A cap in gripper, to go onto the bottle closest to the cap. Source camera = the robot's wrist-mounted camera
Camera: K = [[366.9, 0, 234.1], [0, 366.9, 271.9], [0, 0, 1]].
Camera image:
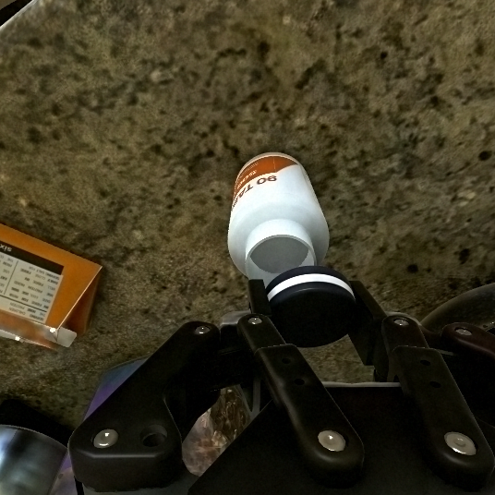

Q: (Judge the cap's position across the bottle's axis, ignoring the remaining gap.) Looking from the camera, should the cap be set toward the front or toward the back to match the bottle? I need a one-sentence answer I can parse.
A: It should be set toward the front.
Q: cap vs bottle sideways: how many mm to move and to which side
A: 9 mm, left
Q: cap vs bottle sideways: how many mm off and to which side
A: 9 mm, right
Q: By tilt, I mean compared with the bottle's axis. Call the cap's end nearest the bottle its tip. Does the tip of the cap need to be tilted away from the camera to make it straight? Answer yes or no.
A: yes
